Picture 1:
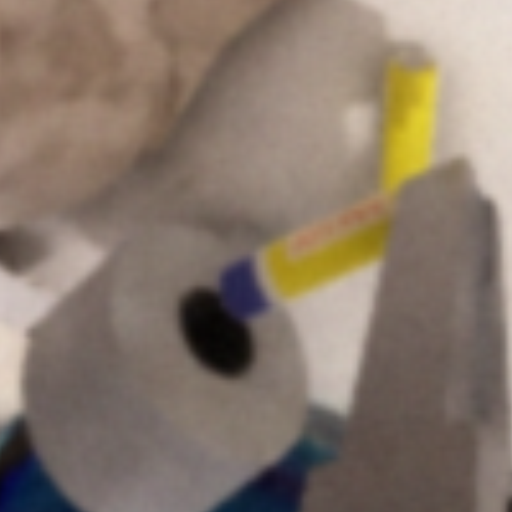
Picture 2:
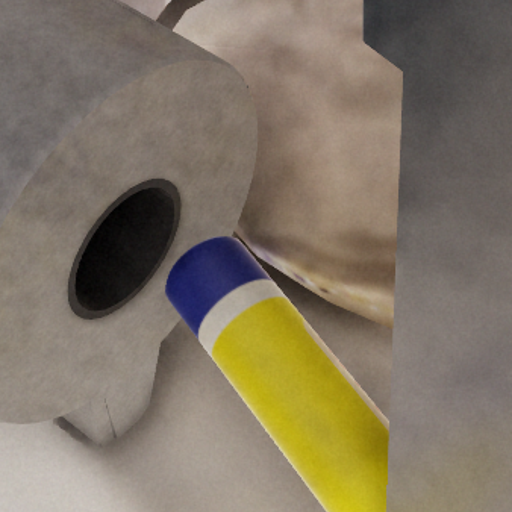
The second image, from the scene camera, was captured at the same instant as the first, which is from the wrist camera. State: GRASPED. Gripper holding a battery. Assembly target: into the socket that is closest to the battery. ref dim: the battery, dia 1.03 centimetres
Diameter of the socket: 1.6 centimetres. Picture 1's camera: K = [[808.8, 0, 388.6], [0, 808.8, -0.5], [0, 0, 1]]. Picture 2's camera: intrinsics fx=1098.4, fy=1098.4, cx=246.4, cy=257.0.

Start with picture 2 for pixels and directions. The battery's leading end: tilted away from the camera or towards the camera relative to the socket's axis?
Away
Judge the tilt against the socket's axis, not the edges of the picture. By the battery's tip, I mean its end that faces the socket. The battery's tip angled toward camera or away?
away
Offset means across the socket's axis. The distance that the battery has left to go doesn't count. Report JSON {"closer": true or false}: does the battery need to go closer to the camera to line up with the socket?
{"closer": true}
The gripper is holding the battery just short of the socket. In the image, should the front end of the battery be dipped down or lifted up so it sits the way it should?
down
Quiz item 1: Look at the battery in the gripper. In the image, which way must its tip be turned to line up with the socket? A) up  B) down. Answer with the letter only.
B
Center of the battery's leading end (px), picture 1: (226,297)
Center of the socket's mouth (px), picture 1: (217,331)
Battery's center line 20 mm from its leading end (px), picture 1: (323,252)
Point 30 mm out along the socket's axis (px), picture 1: (332,235)
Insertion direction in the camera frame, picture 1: [-0.72, 0.66, 0.23]
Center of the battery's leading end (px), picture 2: (194,258)
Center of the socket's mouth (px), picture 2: (126,250)
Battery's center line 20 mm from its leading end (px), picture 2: (298,389)
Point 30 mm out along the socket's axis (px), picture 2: (341,398)
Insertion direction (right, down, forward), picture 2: [-0.77, -0.50, 0.39]
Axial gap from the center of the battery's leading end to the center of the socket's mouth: 6.7 mm
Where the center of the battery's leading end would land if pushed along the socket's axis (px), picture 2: (150,228)
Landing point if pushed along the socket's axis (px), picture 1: (201,318)
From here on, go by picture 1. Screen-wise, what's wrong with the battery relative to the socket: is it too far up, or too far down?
It's too far up on the screen.
